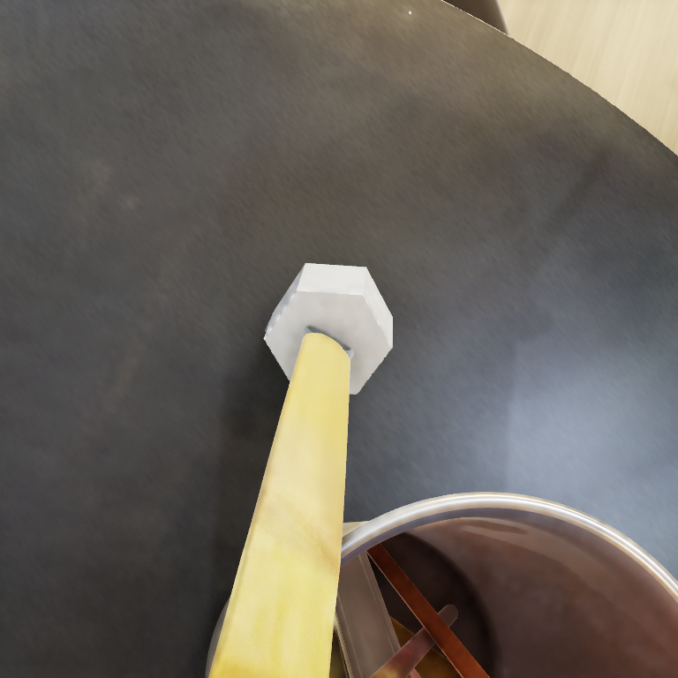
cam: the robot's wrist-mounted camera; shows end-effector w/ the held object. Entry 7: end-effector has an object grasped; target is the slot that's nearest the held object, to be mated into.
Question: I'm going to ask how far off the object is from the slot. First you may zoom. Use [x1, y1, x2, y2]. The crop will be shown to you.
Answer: [270, 290, 450, 470]
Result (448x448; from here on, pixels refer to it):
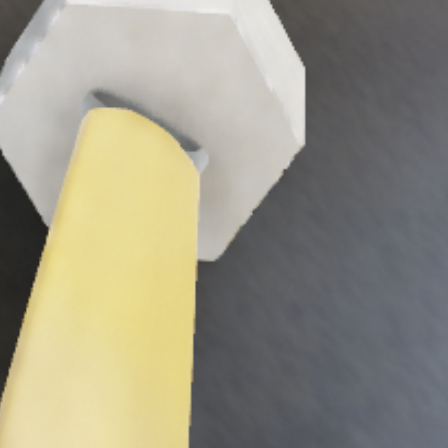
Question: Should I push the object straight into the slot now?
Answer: No. Tilt the object's back end 3 degrees away from the camera, pivoting on its leading end. Shift the object 1.8 mm away from the camera. Then push it straight in.
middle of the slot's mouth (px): (143, 135)
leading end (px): (142, 137)
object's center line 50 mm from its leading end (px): (111, 284)
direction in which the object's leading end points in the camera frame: [0.06, -0.37, 0.93]
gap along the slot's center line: 4.2 mm
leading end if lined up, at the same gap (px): (140, 147)
